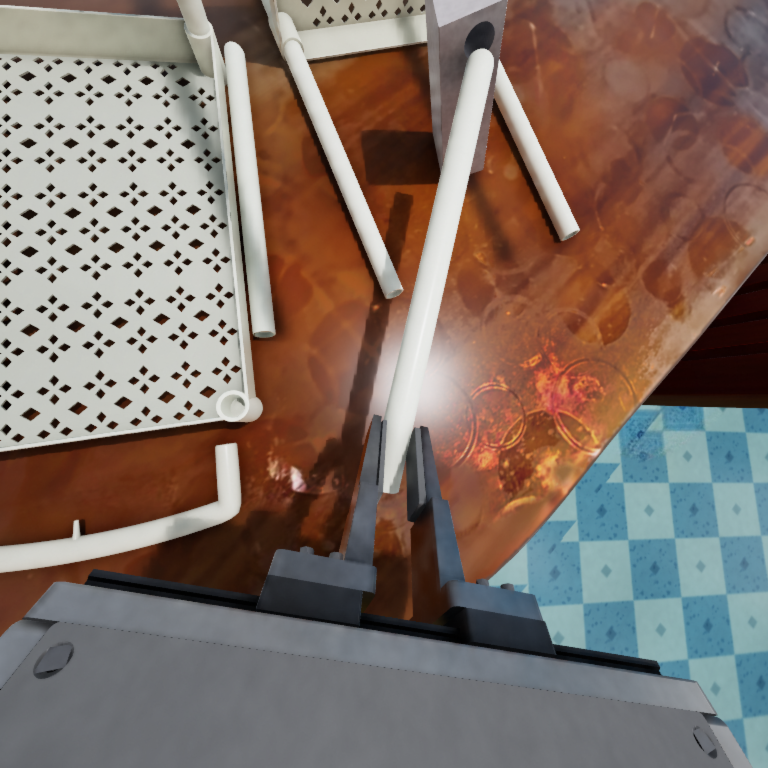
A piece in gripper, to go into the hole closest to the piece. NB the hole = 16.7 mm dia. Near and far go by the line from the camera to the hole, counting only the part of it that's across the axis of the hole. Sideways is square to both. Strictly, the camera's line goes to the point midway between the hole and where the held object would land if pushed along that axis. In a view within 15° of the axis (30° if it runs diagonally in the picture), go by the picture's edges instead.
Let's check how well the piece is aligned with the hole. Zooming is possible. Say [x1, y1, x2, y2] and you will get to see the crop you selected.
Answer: [400, 0, 560, 160]
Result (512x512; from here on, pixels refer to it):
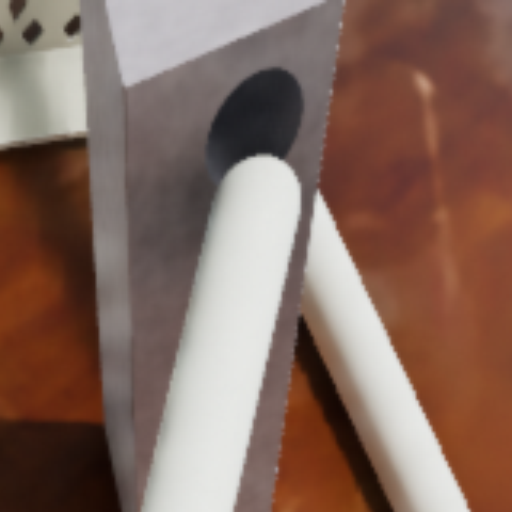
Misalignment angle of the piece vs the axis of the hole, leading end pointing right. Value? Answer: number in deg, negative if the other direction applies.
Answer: 20
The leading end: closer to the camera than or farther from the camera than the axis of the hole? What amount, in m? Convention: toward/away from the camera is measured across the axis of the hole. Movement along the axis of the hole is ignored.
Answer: 0.0039 m farther
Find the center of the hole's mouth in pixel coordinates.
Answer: (253, 133)
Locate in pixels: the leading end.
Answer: (255, 208)
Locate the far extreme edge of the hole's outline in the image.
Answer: (264, 179)
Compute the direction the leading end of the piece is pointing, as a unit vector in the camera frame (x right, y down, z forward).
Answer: [0.23, -0.97, 0.09]
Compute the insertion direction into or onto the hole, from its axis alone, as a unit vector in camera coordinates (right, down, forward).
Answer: [-0.16, -0.98, 0.11]
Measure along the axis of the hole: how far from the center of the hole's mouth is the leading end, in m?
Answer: 0.0093 m
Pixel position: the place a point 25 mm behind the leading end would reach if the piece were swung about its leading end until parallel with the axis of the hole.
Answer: (283, 328)
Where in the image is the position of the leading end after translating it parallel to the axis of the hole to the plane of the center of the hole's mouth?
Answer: (245, 165)
